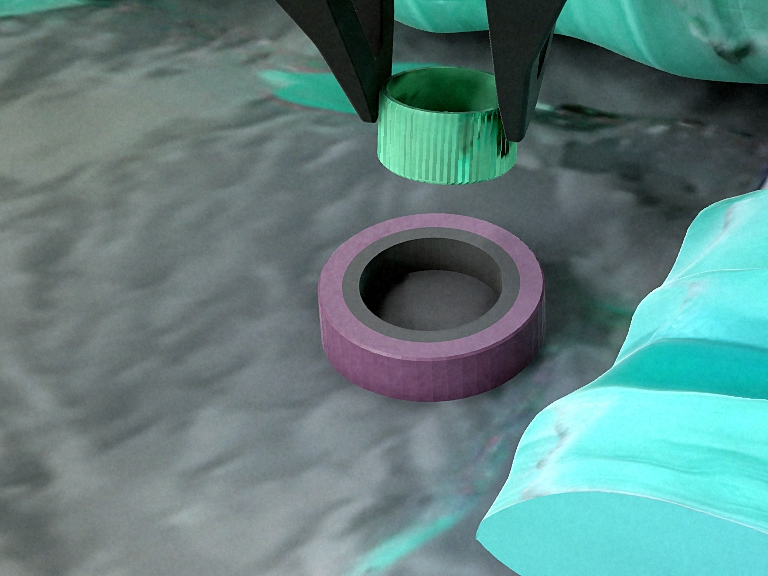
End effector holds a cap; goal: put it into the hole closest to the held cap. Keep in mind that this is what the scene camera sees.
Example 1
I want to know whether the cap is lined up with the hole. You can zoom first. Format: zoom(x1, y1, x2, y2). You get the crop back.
zoom(300, 50, 670, 420)
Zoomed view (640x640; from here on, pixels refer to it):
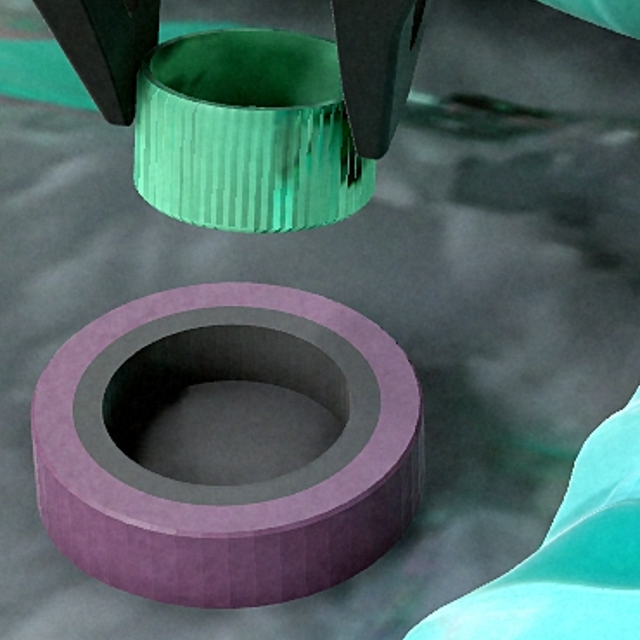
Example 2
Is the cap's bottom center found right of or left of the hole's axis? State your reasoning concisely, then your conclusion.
Bottom at (254, 189), hole at (226, 403)
Gap along the axis ≈ 37.5 mm
Pushed straight in, it lands at (262, 407)
Its miss has a component of 35.9 px right
Scale that way ≈ 7.35 px/mm
Offset = 35.9 / 7.35 = 4.9 mm
Answer: right
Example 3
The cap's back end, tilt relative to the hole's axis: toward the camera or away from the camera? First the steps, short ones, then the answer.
If it were straight, the cap would be seen about 52° from end-on
It's seen about 68° from end-on
Its back end leans 68 - 52 = 16° away from the camera, so its bottom points toward the camera
Answer: away
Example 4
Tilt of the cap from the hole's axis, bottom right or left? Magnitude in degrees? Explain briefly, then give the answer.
Bottom at (254, 189)
10 mm back along its center line: (256, 118)
If it were straight, that would be at (251, 129)
The difference has a component of 5.5 px right
At about 7.7 px/mm, that's 5.5 / 7.7 = 0.7 mm
Its back end leans asin(0.7 / 10) = 4° that way, so its bottom points left
Answer: left, 4°
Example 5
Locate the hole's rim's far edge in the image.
(223, 324)
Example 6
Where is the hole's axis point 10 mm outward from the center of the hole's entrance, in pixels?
(224, 347)
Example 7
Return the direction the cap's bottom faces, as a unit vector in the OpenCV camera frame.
[-0.02, 0.91, 0.42]
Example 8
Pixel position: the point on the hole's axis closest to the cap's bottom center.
(216, 185)
